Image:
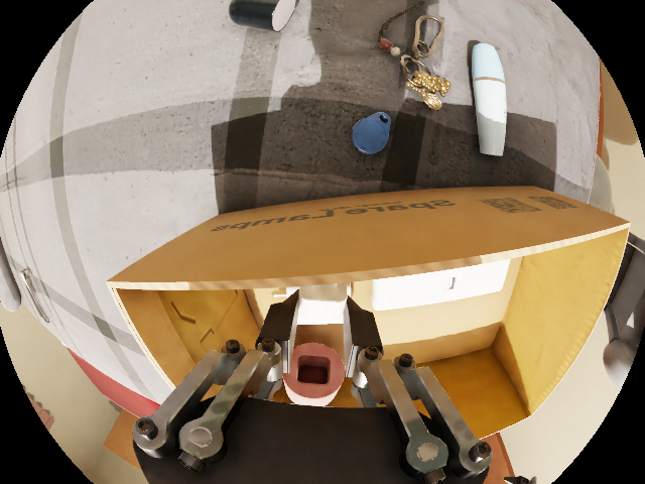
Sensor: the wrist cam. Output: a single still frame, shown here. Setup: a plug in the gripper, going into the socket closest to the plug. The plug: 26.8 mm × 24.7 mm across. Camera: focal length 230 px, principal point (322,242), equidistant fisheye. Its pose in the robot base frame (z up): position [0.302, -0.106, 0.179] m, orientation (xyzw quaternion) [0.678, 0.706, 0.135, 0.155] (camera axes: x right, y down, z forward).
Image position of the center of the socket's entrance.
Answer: (313,369)
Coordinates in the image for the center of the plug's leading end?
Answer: (321,306)
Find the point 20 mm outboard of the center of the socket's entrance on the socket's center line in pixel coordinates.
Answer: (314,361)
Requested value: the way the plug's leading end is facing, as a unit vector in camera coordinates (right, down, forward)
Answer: [-0.05, 0.70, 0.72]
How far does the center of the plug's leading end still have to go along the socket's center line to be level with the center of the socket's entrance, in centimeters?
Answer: Hard to tell from this far: roughly 6.20 to 8.30 cm. A closer look would help.
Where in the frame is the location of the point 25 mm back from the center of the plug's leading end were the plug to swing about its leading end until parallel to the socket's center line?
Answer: (324,281)
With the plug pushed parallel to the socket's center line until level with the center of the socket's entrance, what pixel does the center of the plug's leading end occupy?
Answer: (315,349)
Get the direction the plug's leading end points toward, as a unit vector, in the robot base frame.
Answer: [0.93, -0.04, -0.37]
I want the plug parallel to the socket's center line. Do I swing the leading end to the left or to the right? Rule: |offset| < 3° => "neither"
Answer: neither
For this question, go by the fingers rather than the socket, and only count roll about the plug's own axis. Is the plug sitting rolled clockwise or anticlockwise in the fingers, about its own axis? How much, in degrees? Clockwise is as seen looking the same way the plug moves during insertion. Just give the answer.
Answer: anticlockwise, 1°
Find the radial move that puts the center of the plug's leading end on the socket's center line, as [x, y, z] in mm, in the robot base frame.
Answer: [4.9, -0.8, 19.0]
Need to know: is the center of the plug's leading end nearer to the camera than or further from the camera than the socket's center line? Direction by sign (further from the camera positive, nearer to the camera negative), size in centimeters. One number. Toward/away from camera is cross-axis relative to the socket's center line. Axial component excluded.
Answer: 1.97
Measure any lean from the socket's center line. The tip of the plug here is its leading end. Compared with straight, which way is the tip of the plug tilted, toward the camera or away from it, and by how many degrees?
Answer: Away from the camera, 7°
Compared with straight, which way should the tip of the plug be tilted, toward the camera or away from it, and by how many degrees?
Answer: Toward the camera, 7°
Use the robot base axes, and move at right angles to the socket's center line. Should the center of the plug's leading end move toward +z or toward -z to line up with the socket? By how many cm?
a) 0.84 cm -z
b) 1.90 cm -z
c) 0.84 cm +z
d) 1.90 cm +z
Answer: d
